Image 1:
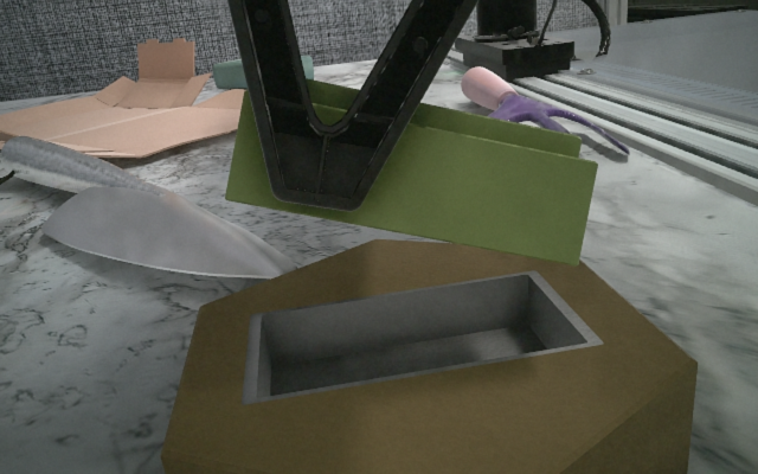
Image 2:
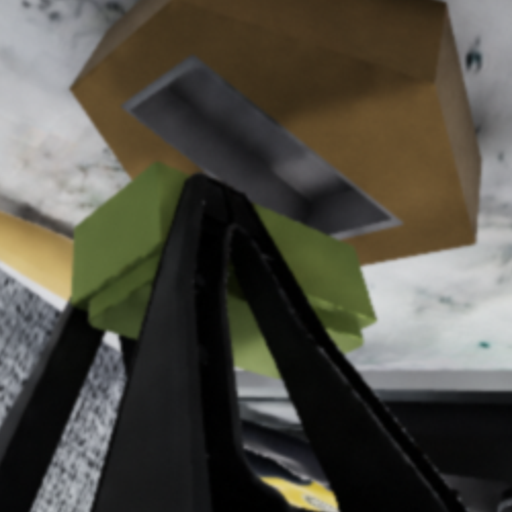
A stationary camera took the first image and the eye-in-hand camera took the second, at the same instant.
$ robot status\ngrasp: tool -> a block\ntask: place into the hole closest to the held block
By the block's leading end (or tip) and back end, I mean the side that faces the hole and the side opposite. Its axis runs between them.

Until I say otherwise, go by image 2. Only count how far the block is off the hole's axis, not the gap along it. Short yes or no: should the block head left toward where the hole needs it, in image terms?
No

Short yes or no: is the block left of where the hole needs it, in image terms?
Yes

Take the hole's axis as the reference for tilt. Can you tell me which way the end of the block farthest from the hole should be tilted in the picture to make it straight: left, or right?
Left

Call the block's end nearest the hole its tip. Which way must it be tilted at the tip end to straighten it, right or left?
right

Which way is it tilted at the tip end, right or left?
left

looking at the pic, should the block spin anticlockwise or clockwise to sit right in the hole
anticlockwise

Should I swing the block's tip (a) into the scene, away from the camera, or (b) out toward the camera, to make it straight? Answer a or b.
b

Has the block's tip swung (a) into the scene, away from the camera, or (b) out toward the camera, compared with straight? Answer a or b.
a

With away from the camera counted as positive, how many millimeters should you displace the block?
-1.0 mm

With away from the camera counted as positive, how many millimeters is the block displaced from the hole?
1.0 mm
